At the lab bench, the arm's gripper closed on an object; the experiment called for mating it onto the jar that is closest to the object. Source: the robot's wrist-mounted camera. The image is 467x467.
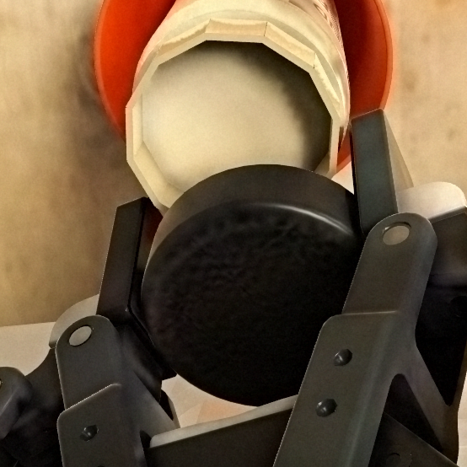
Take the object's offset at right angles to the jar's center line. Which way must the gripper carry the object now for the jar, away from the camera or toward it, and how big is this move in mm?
Toward the camera, 24.2 mm.
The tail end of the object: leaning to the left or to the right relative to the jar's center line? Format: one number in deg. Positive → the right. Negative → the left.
1
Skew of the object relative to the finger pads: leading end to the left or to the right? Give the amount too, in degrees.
0°
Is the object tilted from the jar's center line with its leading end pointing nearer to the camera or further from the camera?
Nearer
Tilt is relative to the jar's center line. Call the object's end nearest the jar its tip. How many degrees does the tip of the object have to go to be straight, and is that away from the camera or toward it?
7°, away from the camera
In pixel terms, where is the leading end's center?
(270, 269)
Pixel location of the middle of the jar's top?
(232, 140)
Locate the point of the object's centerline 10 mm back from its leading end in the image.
(267, 298)
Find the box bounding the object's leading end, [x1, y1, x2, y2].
[151, 163, 389, 361]
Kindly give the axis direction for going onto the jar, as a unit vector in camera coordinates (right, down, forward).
[0.06, -0.45, 0.89]
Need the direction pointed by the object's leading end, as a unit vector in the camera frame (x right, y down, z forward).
[0.06, -0.56, 0.83]
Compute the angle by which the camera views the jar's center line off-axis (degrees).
20
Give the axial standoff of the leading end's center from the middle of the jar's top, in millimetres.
5.1
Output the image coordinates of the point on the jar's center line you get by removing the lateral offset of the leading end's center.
(229, 149)
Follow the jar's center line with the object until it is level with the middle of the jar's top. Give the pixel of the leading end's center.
(271, 258)
